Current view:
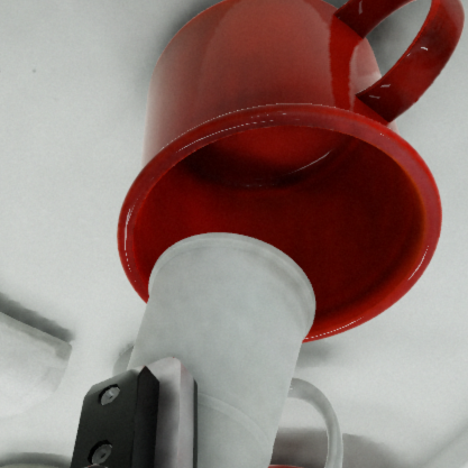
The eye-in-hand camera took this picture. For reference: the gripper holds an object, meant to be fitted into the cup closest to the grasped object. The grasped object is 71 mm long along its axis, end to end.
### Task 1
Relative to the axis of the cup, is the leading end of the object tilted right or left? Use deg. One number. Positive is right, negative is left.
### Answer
13
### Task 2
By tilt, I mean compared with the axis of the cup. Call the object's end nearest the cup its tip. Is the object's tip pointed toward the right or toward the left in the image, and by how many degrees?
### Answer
Toward the right, 13°
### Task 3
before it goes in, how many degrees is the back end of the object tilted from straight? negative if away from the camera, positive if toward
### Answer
+4°
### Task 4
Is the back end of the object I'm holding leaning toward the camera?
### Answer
Yes.
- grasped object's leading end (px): (230, 298)
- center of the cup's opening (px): (273, 251)
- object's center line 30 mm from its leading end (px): (206, 381)
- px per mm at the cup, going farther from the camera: 2.5
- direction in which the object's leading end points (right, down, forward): [0.29, -0.71, 0.64]
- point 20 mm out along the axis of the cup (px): (278, 302)
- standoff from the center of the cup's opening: 19 mm
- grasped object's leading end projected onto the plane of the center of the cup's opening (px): (228, 251)
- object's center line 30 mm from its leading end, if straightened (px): (234, 387)
